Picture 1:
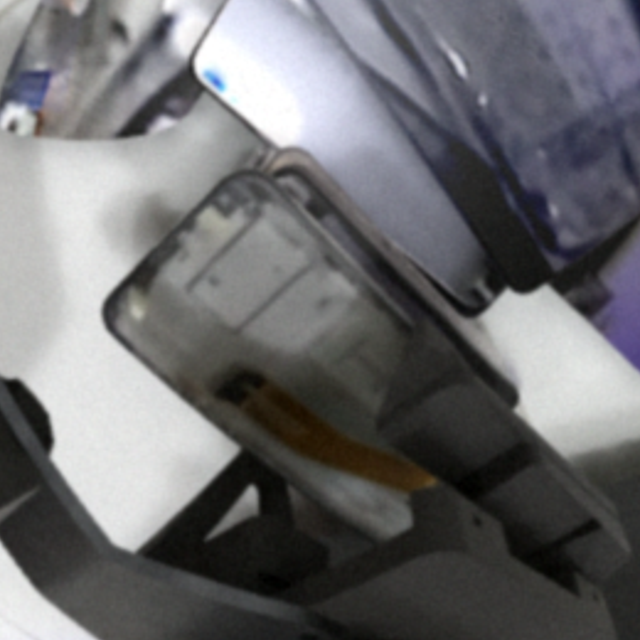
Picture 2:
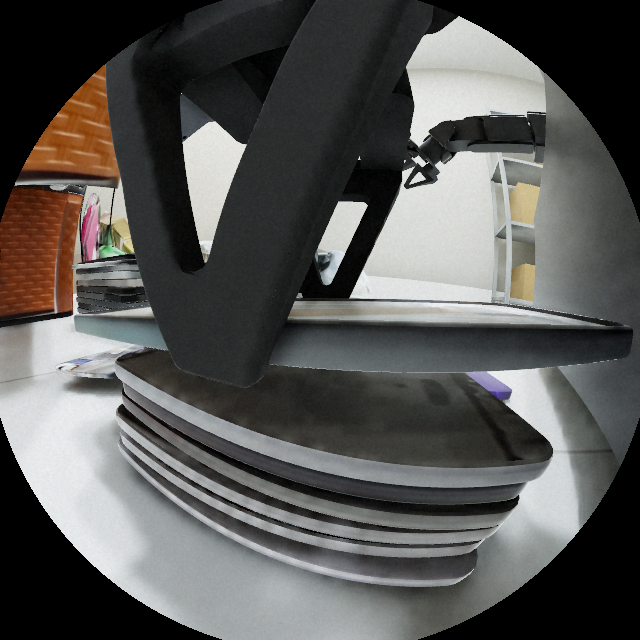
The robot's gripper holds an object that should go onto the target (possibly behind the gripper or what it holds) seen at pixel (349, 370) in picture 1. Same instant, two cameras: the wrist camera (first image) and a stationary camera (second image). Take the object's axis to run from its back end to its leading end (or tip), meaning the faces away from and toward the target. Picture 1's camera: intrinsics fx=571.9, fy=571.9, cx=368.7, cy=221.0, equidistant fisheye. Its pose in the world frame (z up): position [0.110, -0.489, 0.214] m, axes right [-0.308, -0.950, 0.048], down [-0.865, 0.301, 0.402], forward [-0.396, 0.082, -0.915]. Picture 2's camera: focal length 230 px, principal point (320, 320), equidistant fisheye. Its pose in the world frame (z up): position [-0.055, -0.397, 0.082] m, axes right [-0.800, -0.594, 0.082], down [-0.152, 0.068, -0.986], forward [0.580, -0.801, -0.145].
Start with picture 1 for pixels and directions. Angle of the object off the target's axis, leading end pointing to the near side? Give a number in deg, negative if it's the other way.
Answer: -4
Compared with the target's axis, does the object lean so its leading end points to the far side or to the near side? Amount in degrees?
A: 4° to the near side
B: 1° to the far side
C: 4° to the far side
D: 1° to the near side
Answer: C
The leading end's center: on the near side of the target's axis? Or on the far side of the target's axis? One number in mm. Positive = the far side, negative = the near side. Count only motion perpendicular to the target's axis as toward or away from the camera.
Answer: 4
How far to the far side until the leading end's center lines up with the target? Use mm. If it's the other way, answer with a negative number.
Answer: -4
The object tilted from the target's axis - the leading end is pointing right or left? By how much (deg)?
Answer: 4° right
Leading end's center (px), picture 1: (348, 408)
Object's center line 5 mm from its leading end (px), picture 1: (348, 418)
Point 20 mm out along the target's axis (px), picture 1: (350, 408)
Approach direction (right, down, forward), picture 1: [-0.05, -0.40, 0.91]
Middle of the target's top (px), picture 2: (298, 368)
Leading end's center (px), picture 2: (308, 323)
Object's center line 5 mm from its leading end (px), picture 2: (307, 306)
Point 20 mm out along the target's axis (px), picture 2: (303, 306)
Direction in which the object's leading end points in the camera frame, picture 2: [0.01, 0.99, 0.13]
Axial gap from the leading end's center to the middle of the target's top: 16 mm
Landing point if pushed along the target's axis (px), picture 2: (304, 373)
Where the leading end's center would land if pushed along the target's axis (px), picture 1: (347, 379)
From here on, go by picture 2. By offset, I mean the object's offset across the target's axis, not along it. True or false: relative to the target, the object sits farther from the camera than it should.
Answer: False
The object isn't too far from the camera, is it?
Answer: No, it isn't.
